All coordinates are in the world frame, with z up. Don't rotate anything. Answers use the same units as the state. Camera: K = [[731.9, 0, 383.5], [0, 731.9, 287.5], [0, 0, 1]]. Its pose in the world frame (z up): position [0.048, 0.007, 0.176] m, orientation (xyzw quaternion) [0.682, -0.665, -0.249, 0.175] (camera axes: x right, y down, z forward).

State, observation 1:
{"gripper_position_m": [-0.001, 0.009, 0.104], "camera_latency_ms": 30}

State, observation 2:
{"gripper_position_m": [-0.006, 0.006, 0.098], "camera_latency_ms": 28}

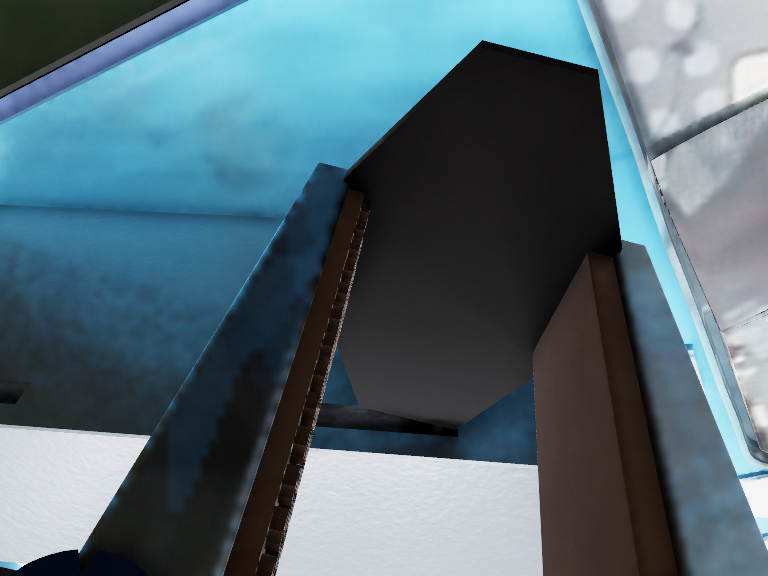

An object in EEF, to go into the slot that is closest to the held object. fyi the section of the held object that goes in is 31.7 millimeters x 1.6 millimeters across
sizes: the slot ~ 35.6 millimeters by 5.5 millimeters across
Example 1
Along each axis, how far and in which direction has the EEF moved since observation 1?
[-0.005, -0.003, -0.006]
